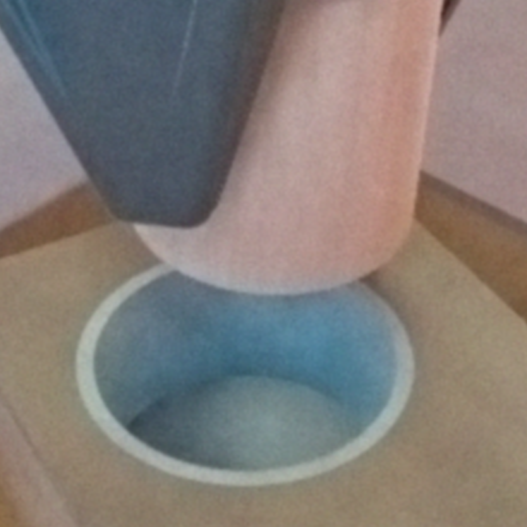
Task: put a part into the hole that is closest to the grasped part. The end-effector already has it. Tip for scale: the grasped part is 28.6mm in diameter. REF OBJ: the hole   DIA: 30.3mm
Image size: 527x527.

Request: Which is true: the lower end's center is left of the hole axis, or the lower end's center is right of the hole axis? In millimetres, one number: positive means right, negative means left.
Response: +2.2

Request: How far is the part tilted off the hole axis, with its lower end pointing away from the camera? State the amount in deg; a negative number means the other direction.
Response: +1

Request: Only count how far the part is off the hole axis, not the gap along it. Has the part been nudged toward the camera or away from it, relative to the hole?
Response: Away from it
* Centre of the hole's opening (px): (246, 355)
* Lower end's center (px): (272, 200)
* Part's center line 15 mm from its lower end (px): (277, 71)
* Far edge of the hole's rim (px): (250, 258)
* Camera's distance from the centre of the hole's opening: 12.1 cm

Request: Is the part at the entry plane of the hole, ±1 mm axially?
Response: No
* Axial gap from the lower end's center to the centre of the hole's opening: 11.0 mm
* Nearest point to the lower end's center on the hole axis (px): (248, 271)
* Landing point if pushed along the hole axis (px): (269, 282)
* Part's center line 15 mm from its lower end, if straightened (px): (276, 70)
